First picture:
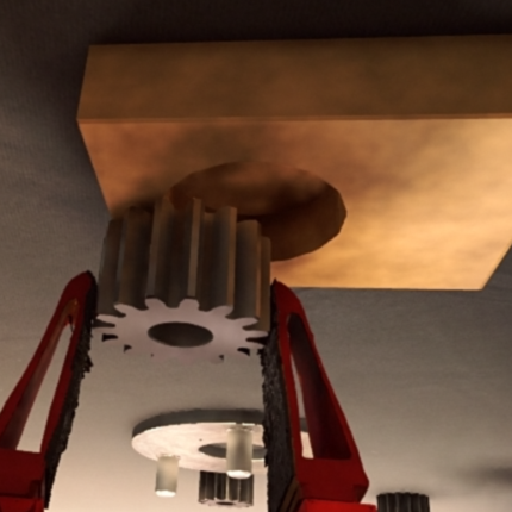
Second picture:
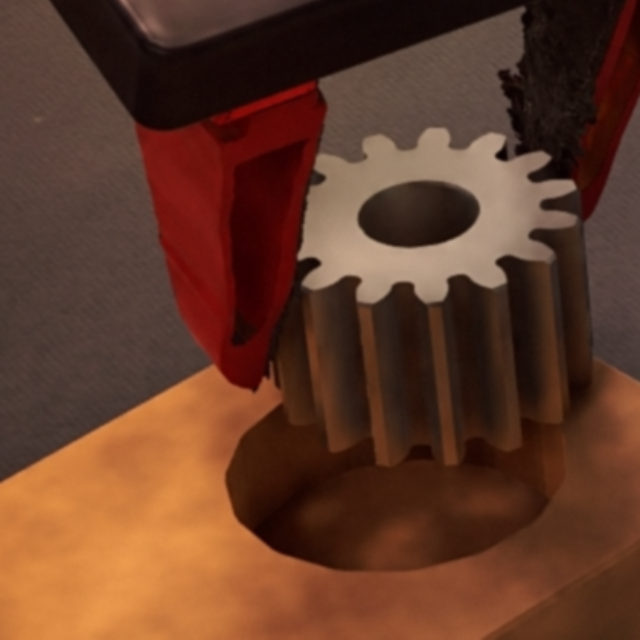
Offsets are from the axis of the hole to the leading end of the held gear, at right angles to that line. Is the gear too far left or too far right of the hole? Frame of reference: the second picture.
right
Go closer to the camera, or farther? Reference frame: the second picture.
Closer.
